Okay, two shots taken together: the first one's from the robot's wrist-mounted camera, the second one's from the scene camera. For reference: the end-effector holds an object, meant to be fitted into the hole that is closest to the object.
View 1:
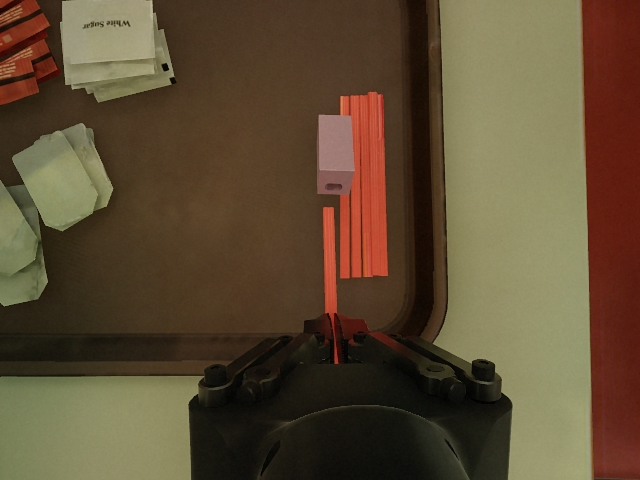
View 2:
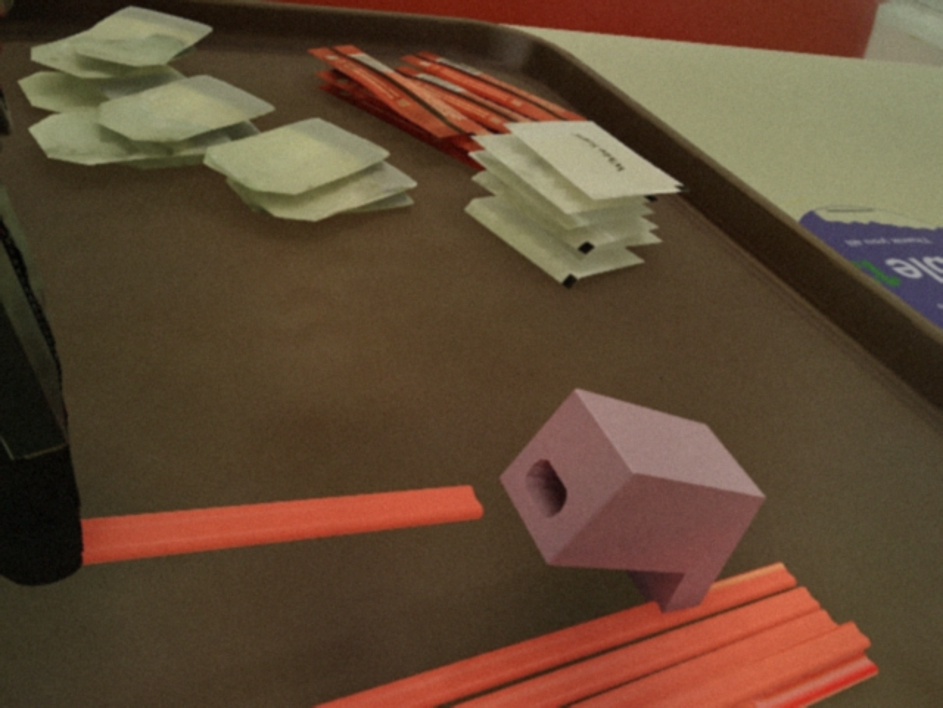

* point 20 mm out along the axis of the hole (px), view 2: (462, 475)
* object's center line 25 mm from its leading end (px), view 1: (329, 248)
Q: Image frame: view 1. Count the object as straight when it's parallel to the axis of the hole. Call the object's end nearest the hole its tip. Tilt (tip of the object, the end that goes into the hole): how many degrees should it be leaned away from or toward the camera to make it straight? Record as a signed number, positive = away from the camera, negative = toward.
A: 14°
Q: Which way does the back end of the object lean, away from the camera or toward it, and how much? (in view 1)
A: Away from the camera, 14 degrees.
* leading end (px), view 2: (473, 501)
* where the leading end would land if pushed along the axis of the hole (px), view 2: (512, 506)
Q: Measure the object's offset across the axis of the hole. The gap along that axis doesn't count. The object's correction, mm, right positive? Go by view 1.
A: 3.5 mm
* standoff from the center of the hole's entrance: 9.8 mm
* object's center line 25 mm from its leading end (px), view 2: (342, 515)
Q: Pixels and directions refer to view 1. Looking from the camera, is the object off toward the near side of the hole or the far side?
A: Far side
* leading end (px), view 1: (328, 207)
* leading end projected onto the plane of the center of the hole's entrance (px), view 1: (328, 194)
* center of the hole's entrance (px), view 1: (333, 187)
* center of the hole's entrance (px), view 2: (545, 488)
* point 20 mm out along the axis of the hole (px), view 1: (334, 215)
